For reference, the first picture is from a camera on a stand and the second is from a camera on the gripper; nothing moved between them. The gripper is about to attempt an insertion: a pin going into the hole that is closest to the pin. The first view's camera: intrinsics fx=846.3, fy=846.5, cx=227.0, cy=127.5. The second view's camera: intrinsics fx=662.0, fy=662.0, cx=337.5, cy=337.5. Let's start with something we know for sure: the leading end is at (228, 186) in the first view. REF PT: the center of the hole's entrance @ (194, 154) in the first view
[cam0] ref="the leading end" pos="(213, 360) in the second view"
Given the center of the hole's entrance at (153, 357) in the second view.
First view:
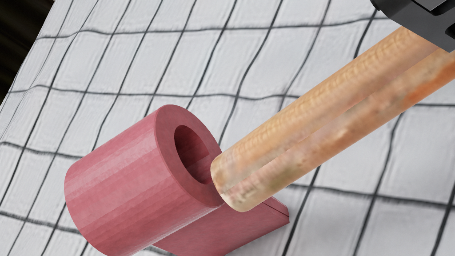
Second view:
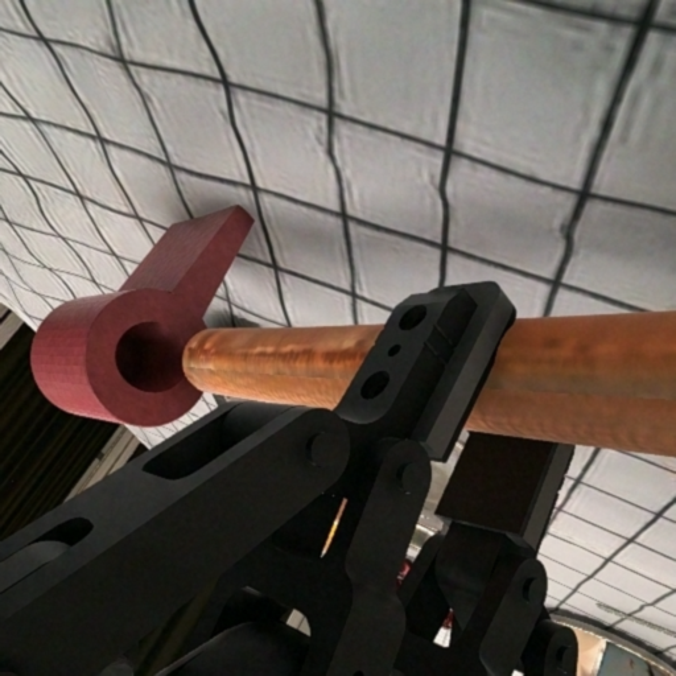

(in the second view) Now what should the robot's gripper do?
Tilt the pin's tail end 4° to the far side, pivoting on its leading end. Shift the pin 1 mm toward the top of the picture and 19 mm to the near side. Then slide it straight in.
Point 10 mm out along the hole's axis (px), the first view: (212, 143)
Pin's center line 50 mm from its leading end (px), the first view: (322, 123)
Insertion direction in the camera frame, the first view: [-0.77, 0.47, 0.43]
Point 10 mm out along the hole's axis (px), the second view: (167, 357)
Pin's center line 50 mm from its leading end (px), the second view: (289, 364)
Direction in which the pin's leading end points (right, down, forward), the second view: [-0.62, 0.00, 0.79]
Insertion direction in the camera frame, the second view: [-0.67, 0.01, 0.74]
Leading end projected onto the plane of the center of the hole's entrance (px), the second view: (201, 360)
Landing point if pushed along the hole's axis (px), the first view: (213, 195)
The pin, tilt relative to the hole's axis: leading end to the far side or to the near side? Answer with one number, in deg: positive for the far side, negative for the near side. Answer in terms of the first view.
0
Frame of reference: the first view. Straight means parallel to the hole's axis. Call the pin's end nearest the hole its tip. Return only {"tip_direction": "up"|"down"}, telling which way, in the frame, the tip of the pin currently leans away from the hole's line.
{"tip_direction": "down"}
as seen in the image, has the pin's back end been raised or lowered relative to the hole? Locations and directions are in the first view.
it's been raised.
